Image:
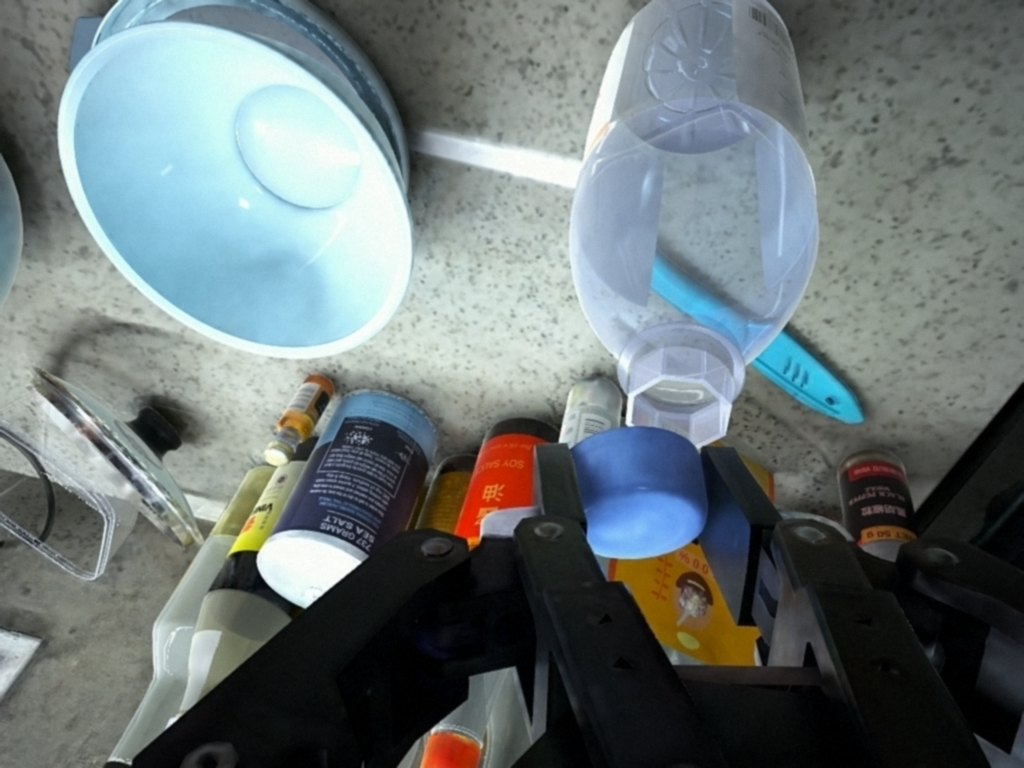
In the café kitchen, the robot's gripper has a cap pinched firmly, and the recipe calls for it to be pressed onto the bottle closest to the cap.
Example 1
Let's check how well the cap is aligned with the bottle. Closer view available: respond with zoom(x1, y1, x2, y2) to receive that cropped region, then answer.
zoom(490, 310, 820, 640)
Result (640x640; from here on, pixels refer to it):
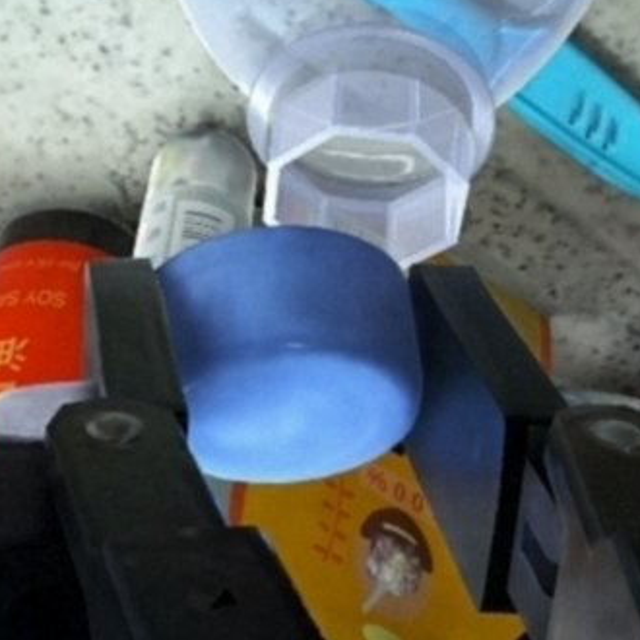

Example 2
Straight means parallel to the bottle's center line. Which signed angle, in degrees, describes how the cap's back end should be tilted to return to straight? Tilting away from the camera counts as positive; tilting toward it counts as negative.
-8°

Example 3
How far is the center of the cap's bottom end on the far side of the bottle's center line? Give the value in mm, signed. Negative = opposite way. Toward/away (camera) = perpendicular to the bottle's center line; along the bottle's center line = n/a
-3.0

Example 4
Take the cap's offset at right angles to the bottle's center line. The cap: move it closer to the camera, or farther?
Farther

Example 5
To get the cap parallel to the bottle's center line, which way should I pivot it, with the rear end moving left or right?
left

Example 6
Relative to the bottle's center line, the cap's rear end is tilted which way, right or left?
right
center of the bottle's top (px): (363, 203)
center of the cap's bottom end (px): (270, 307)
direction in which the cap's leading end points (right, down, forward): [0.00, -0.75, 0.66]
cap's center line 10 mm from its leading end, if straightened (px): (262, 373)
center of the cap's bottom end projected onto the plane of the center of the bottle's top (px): (285, 179)
